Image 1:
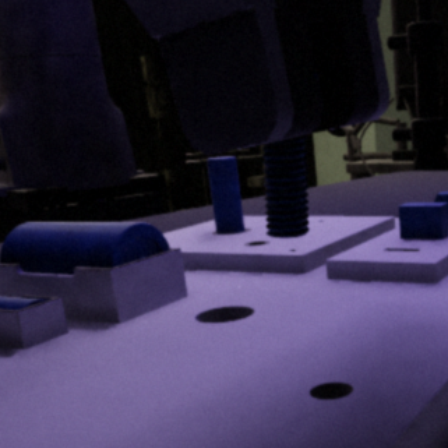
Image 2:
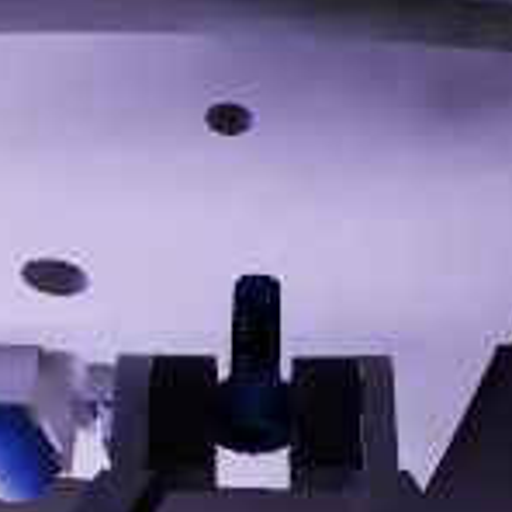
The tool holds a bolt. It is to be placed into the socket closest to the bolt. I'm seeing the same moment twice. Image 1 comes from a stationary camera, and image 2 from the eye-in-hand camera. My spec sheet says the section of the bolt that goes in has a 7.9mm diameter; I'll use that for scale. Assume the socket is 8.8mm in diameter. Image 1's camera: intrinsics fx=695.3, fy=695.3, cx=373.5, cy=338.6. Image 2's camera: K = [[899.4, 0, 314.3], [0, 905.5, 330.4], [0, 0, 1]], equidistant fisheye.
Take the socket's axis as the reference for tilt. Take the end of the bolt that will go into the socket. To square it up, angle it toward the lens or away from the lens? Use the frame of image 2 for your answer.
Toward the lens
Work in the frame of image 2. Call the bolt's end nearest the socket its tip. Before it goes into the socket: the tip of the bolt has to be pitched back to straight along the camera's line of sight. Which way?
Toward the lens
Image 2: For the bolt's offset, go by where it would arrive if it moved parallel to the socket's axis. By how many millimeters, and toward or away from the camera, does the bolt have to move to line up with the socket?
1.9 mm toward the camera.
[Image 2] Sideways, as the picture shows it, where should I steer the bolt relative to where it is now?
Further left
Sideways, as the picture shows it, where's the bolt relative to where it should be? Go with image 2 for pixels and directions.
Too far right
